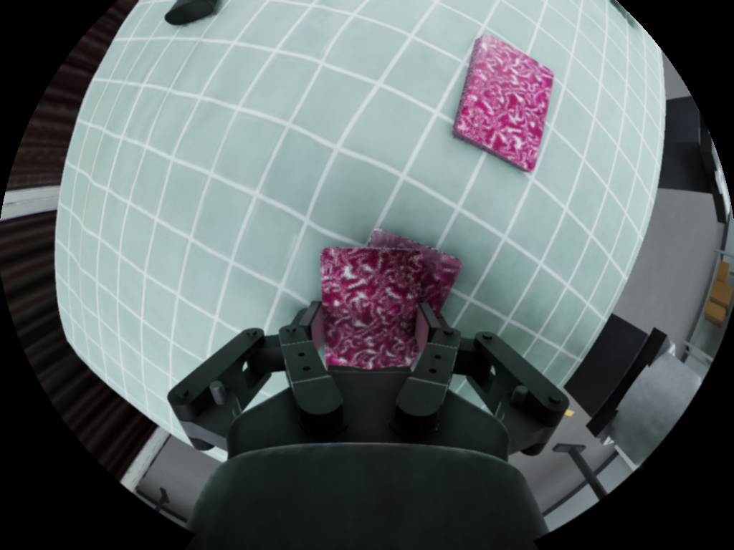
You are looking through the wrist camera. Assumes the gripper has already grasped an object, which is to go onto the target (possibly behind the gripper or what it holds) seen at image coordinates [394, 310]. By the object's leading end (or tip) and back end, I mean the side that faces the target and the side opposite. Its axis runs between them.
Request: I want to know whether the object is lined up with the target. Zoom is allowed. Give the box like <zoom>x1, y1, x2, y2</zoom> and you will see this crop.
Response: <zoom>250, 150, 510, 410</zoom>
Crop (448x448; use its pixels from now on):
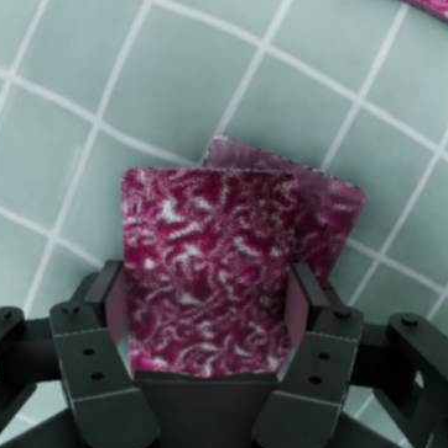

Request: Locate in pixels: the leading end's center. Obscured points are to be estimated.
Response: [206, 289]

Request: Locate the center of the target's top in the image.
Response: [248, 275]

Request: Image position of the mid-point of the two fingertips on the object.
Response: [206, 289]

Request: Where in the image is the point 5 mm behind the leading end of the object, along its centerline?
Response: [206, 295]

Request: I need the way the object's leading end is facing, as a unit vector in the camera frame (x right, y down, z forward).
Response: [0.01, -0.27, 0.96]

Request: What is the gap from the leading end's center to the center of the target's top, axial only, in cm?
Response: 0.32 cm

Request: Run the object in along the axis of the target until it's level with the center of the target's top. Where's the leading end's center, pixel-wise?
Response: [205, 285]

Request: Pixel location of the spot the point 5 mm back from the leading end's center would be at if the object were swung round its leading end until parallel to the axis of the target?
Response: [206, 295]

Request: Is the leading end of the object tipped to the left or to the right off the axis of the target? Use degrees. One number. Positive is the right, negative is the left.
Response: 1

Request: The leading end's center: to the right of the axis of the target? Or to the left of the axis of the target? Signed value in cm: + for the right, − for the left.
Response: -1.60

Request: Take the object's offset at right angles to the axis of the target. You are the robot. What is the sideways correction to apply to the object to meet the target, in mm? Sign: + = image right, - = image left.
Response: +16.0 mm

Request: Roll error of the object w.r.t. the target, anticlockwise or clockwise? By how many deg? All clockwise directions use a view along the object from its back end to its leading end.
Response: Anticlockwise, 19°
